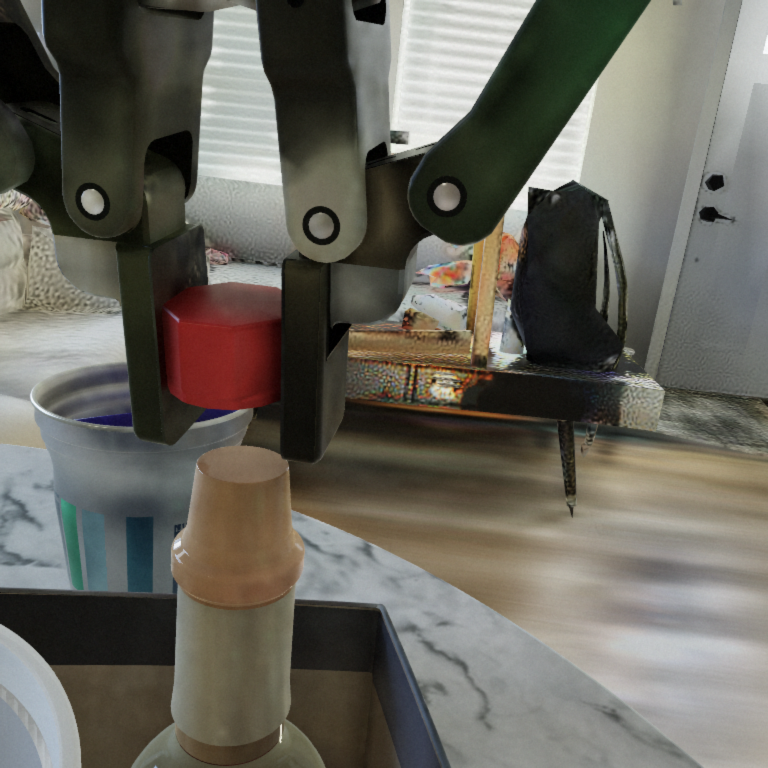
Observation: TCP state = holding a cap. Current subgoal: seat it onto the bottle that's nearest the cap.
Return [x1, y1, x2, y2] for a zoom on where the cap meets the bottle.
[70, 260, 360, 550]
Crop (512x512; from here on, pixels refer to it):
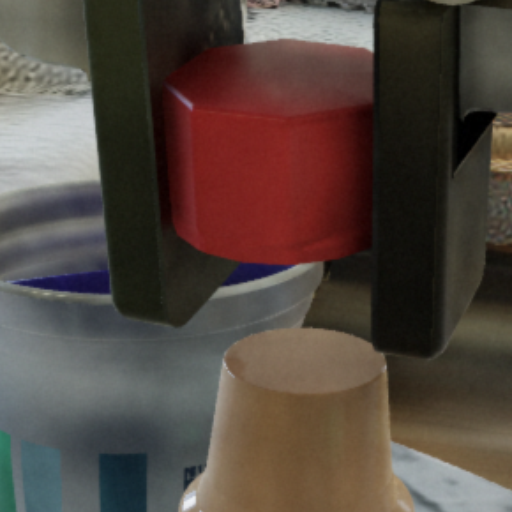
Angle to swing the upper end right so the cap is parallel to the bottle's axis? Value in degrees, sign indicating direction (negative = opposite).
4
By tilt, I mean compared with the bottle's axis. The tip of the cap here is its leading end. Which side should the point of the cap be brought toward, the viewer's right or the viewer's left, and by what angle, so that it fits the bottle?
The viewer's left, 4°
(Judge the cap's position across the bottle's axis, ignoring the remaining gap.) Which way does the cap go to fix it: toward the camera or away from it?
Away from the camera, 1.8 mm.
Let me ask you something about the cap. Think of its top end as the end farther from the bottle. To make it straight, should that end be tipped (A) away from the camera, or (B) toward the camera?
A
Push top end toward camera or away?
away
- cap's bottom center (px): (289, 212)
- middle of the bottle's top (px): (306, 358)
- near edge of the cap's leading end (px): (287, 265)
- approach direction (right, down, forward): [-0.10, 0.95, 0.30]
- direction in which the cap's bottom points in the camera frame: [-0.06, 0.91, 0.42]
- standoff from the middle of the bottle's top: 17.3 mm
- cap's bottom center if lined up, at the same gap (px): (313, 208)
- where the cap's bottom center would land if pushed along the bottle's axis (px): (282, 365)
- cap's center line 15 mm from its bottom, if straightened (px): (296, 70)
